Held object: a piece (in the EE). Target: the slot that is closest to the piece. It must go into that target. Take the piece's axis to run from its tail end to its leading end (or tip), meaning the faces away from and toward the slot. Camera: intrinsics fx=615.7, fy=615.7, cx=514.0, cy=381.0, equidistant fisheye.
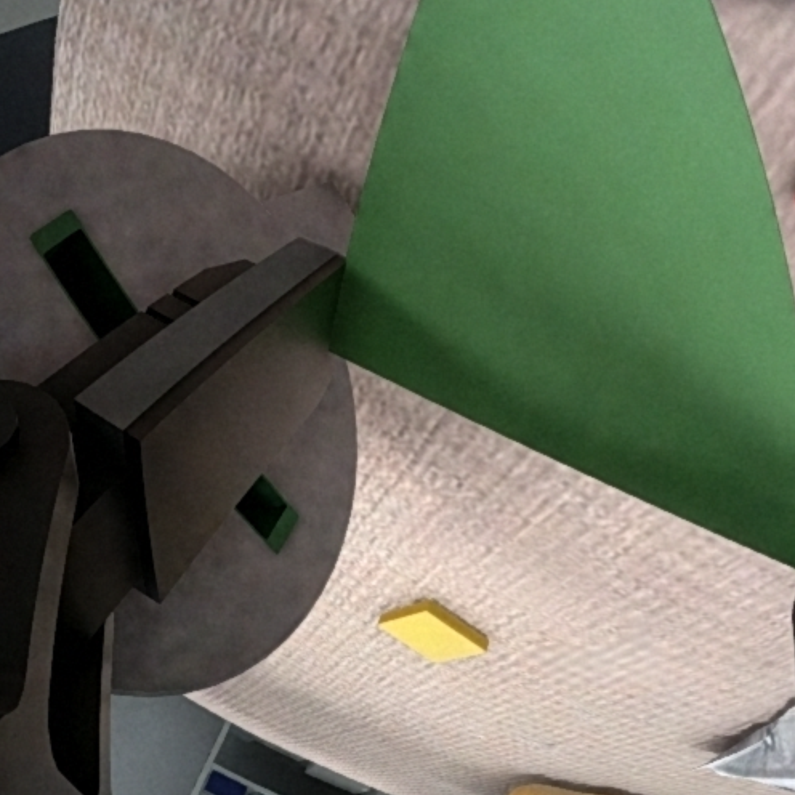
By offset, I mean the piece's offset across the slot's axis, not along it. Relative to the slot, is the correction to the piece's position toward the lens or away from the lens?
Toward the lens
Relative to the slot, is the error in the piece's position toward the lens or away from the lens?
Away from the lens
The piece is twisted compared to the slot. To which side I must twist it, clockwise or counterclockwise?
Counterclockwise
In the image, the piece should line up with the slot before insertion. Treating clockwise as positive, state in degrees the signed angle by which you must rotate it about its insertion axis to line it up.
-2°
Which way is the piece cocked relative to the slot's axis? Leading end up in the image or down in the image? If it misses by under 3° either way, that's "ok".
ok
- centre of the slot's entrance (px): (170, 394)
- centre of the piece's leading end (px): (336, 336)
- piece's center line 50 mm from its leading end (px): (763, 219)
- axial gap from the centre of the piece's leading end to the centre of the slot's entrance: 34.3 mm
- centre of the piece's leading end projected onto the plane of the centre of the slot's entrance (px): (184, 391)
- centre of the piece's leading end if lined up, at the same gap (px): (321, 338)
